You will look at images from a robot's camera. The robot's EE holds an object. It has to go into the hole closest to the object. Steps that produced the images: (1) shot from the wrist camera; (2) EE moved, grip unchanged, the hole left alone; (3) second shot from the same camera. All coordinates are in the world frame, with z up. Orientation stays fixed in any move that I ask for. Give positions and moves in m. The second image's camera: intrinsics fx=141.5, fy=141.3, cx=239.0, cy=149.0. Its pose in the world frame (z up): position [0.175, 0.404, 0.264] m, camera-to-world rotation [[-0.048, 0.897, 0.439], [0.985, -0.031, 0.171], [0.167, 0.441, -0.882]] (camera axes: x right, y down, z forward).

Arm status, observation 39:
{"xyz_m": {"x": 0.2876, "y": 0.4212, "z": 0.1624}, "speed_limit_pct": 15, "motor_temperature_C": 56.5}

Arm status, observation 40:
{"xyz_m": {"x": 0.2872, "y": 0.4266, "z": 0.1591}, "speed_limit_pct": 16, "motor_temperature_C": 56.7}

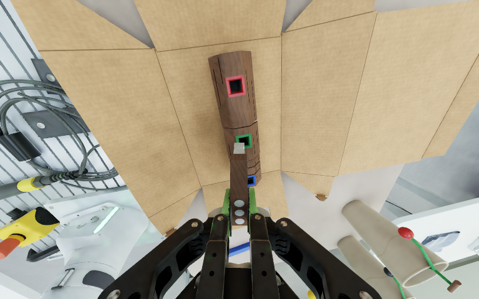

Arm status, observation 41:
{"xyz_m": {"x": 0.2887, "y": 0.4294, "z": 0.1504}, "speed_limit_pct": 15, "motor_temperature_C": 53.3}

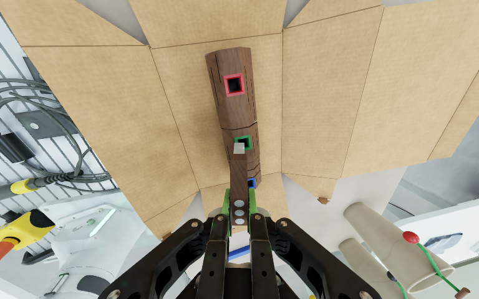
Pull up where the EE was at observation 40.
{"x": 0.2872, "y": 0.4266, "z": 0.1591}

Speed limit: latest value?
15%

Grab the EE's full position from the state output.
{"x": 0.2887, "y": 0.4294, "z": 0.1504}
